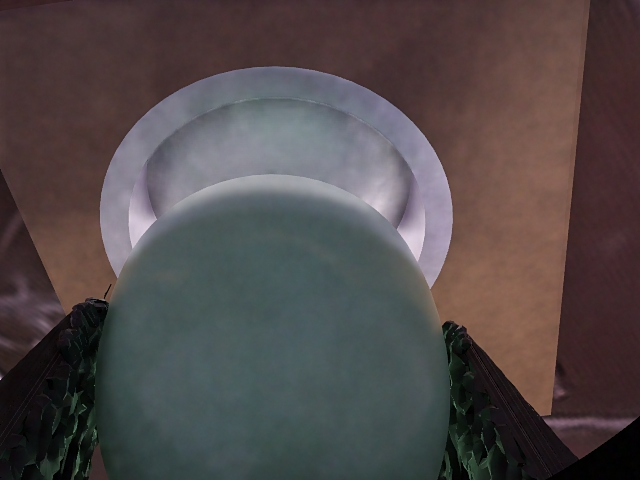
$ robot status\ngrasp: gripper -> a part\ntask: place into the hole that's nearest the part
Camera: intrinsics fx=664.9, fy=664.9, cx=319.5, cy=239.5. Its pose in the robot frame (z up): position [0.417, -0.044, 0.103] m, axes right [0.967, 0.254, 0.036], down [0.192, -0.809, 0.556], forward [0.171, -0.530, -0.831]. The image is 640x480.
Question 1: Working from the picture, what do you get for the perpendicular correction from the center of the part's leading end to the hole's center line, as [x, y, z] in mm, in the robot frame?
[-0.2, 3.7, 0.0]
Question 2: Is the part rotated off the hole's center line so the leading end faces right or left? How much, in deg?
2° left
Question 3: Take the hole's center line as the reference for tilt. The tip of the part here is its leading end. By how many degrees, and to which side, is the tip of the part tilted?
2° to the left
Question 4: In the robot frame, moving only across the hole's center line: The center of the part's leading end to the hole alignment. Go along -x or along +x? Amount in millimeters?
0.2 mm -x
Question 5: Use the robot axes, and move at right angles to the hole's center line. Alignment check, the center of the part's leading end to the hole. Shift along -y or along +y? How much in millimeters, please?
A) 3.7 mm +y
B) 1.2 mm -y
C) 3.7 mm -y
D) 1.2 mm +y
A
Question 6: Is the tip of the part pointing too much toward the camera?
No
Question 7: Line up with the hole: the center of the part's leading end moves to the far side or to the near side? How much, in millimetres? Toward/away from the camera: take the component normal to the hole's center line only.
3.7 mm to the near side
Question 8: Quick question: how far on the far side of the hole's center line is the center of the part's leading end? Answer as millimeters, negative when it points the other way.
3.7
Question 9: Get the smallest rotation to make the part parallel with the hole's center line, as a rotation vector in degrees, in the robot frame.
[18, 2, 0]
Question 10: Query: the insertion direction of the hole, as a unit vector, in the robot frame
[0.00, 0.00, -1.00]
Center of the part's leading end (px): (273, 330)
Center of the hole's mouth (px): (278, 236)
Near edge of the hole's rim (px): (282, 96)
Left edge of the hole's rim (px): (129, 231)
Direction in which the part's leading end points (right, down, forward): [-0.08, -0.28, 0.96]
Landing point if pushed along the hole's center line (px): (275, 250)
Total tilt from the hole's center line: 18°
